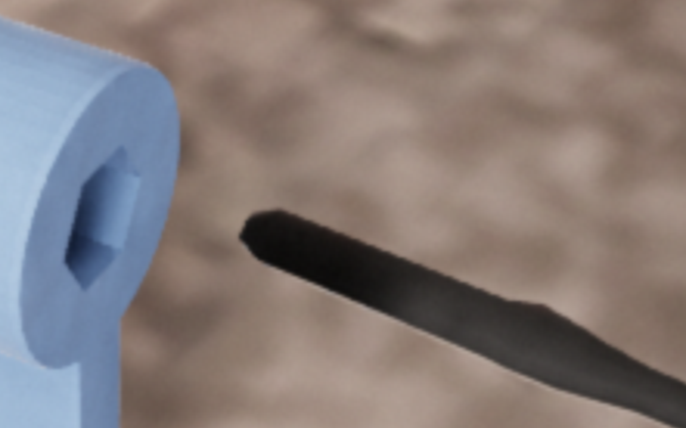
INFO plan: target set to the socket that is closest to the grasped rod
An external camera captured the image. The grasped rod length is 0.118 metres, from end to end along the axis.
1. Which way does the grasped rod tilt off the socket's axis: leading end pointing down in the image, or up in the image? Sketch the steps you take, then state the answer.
Leading end at (248, 227)
20 mm back along its center line: (559, 357)
If it were straight, that would be at (562, 337)
The difference has a component of 20.2 px down in the image
At about 17.55 px/mm, that's 20.2 / 17.55 = 1.2 mm
Its back end leans asin(1.2 / 20) = 3° that way, so its leading end points up in the image
Answer: up

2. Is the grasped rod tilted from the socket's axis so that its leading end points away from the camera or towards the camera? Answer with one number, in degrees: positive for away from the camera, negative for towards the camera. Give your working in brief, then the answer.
If it were straight, the grasped rod would be seen about 70° from end-on
It's seen about 73° from end-on
Its back end leans 73 - 70 = 3° away from the camera, so its leading end points towards the camera
Answer: -3

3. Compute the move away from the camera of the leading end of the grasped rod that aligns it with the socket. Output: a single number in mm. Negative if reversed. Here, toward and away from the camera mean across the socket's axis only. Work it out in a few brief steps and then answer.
Leading end at (248, 227), socket at (103, 218)
Gap along the axis ≈ 10.3 mm
Pushed straight in, it lands at (100, 175)
Its miss has a component of 16.3 px towards the camera
Scale that way ≈ 6.42 px/mm
Offset = 16.3 / 6.42 = 2.5 mm
Answer: 2.5

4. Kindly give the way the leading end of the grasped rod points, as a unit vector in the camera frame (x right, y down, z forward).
[-0.84, -0.34, 0.42]

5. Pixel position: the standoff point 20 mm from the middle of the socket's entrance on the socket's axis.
(393, 322)
